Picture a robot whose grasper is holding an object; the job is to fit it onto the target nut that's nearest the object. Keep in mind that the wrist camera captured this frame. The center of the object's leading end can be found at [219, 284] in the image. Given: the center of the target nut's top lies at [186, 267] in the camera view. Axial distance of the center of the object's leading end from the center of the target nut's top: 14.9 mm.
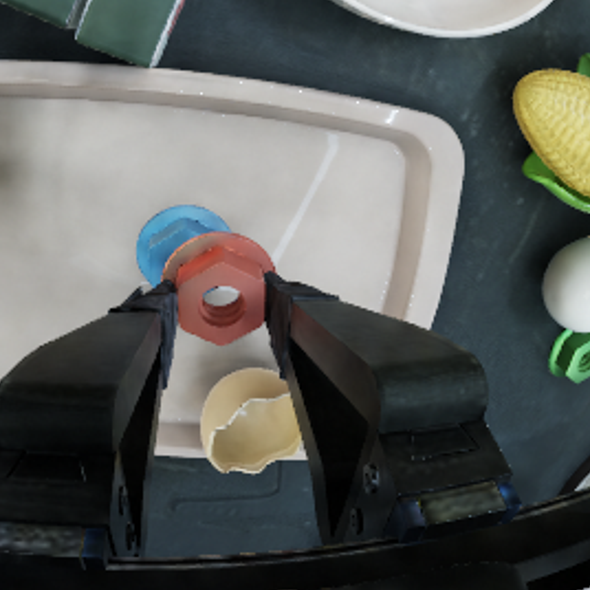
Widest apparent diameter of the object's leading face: 116 px
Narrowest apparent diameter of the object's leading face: 102 px
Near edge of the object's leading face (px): [215, 230]
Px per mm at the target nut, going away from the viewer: 2.8
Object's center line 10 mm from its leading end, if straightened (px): [221, 300]
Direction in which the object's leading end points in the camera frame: [0.02, -0.44, 0.90]
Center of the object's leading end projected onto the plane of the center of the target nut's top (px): [216, 263]
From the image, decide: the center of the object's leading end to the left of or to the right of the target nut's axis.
Right
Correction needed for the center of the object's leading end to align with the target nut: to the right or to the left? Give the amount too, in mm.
10 mm left
